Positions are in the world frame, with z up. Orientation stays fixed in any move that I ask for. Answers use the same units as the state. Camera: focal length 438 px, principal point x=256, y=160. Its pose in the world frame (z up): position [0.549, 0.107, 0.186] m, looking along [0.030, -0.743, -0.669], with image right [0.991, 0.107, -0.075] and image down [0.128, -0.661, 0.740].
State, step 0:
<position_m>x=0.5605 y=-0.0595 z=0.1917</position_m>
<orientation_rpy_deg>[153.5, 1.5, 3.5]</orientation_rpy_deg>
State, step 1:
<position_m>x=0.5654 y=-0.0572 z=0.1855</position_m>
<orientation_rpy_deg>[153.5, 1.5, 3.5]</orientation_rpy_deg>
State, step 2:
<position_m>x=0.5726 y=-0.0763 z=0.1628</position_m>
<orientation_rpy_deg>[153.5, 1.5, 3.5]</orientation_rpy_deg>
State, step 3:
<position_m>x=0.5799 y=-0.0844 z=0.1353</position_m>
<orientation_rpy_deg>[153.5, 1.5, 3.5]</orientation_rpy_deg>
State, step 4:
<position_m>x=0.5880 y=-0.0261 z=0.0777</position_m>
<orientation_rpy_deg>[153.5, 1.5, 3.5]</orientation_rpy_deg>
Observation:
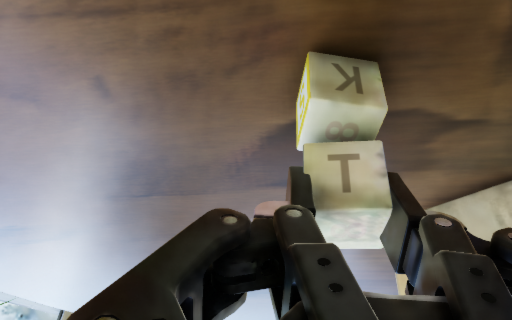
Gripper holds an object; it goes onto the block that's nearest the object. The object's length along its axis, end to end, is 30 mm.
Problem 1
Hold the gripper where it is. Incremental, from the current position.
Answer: x=0.0000 y=0.0000 z=0.0000

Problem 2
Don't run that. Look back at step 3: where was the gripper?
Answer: x=0.5799 y=-0.0844 z=0.1353

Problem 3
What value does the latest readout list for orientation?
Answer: [153.5, 1.5, 3.5]

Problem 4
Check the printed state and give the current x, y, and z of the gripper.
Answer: x=0.5880 y=-0.0261 z=0.0777

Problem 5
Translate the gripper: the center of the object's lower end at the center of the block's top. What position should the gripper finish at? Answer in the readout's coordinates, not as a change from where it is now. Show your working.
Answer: Now at x=0.5880 y=-0.0261 z=0.0777
Move by x=-0.0042 y=0.0156 z=-0.0027
x: 0.5880 - 0.0042 = 0.5838
y: -0.0261 + 0.0156 = -0.0105
z: 0.0777 - 0.0027 = 0.0750
Answer: x=0.5838 y=-0.0105 z=0.0750
